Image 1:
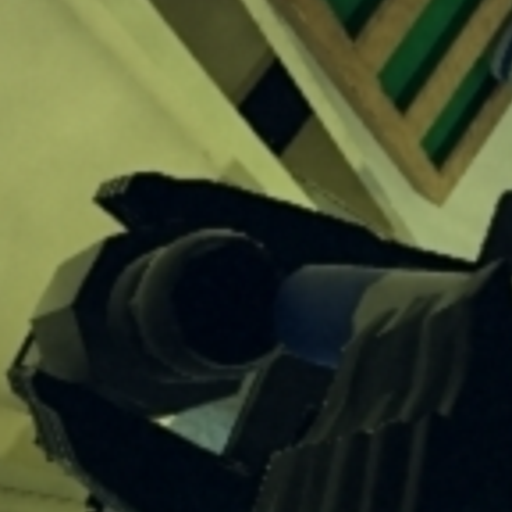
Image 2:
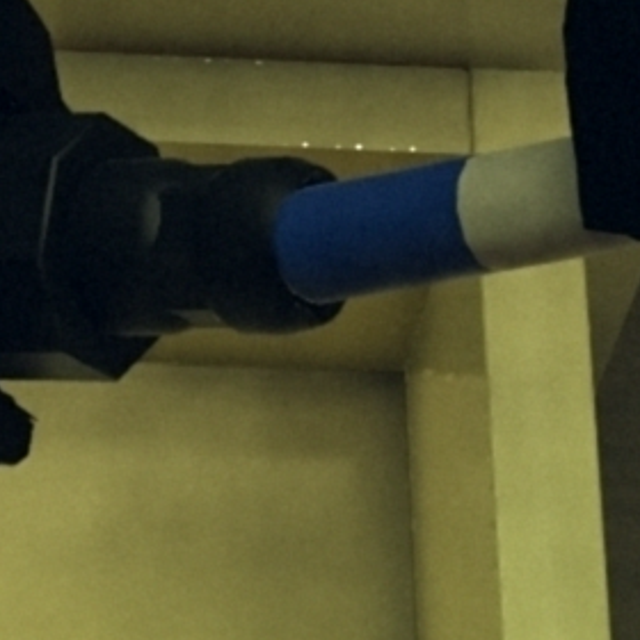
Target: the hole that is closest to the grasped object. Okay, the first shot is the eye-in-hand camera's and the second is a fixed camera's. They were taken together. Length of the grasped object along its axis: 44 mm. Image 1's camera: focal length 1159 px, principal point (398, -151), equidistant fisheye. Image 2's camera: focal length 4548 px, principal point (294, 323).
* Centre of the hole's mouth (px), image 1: (229, 301)
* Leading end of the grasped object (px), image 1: (313, 311)
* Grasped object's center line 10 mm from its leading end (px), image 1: (363, 320)
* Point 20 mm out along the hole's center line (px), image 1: (313, 277)
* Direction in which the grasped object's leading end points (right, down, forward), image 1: [-0.48, 0.28, 0.83]
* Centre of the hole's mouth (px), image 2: (319, 246)
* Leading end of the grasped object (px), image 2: (299, 248)
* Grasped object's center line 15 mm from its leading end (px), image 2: (466, 217)
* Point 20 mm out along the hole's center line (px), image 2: (551, 245)
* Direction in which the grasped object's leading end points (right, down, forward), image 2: [-0.82, 0.14, 0.55]
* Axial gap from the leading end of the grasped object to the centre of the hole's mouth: 2.4 mm
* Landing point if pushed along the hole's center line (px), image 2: (272, 248)
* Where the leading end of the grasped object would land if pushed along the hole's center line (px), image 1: (303, 314)

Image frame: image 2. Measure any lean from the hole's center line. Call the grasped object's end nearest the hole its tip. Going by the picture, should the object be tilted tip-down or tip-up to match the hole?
tip-up

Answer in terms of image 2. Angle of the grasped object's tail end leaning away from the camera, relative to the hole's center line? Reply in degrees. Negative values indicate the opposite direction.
-3.8

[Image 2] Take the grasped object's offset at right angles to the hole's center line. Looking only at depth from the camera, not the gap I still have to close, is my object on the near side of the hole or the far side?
It's on the near side.

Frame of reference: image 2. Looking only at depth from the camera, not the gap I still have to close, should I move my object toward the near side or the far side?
Toward the far side.

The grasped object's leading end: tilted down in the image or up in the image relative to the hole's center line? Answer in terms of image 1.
Up

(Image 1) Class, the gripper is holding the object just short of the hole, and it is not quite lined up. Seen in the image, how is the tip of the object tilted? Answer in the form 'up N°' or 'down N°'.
up 9.4°
